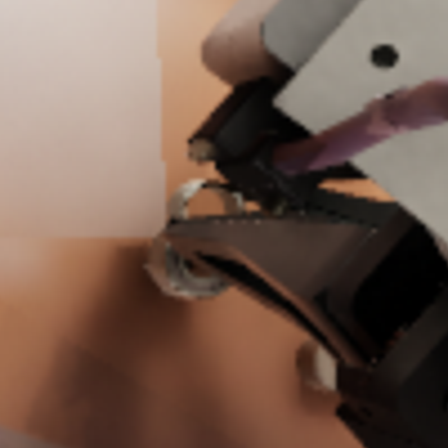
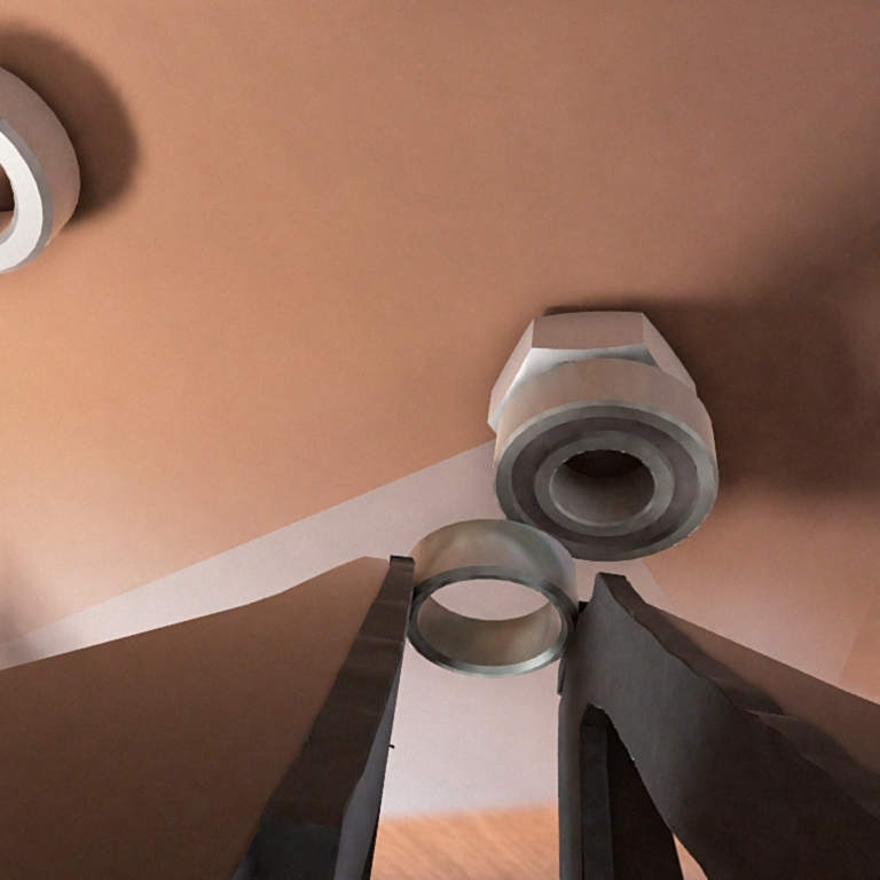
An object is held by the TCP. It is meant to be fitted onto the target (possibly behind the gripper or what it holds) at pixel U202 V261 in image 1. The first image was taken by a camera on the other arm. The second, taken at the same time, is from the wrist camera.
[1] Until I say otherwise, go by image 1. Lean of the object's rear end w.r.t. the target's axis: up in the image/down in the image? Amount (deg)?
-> down, 3°
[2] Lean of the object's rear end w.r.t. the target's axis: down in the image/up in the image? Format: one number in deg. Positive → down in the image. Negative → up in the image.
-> +3
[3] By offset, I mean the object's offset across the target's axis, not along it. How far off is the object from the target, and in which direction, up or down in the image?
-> 14.4 mm up
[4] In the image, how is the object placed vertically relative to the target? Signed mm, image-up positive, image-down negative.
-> +14.4 mm
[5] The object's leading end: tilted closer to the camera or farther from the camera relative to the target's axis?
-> farther
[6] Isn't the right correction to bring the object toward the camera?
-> No
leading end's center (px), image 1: x=197, y=211
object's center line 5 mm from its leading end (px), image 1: x=208, y=211
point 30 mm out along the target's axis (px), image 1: x=282, y=258
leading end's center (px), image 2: x=490, y=573
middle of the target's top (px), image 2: x=602, y=490
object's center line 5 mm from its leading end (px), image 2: x=489, y=612
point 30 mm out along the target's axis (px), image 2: x=596, y=773
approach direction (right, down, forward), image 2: [0.14, -0.65, 0.75]
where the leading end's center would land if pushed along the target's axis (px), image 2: x=493, y=551
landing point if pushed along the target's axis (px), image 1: x=190, y=212
